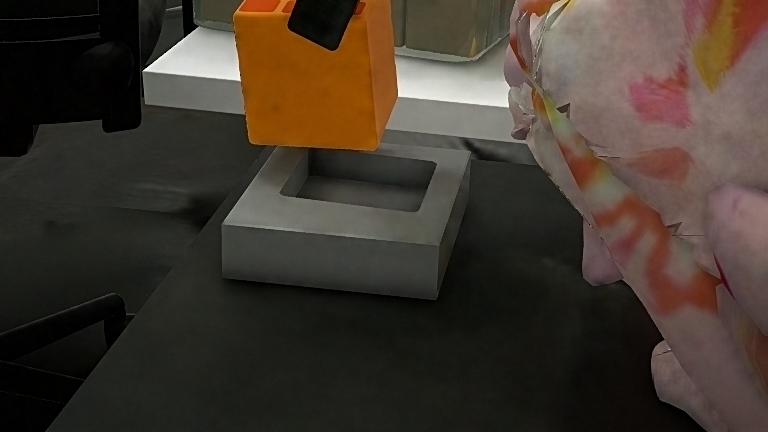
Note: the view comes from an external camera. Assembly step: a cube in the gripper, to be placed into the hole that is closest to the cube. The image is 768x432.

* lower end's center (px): (325, 122)
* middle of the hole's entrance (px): (360, 177)
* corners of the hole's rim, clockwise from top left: (309, 147), (439, 158), (418, 212), (275, 198)
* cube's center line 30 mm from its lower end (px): (320, 54)
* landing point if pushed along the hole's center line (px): (325, 155)
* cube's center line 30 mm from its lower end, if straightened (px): (327, 52)

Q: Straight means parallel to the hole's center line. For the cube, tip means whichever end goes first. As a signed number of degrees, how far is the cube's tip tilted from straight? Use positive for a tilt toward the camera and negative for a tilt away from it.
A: -4°

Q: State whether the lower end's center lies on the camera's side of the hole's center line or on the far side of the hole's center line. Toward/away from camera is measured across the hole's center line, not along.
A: far side

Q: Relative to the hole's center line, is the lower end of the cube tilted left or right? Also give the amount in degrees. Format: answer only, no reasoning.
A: right, 5 degrees

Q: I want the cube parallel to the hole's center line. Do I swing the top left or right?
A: right

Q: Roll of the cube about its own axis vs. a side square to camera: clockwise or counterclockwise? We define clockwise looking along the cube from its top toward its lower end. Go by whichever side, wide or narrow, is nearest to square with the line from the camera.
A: clockwise
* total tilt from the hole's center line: 7 degrees
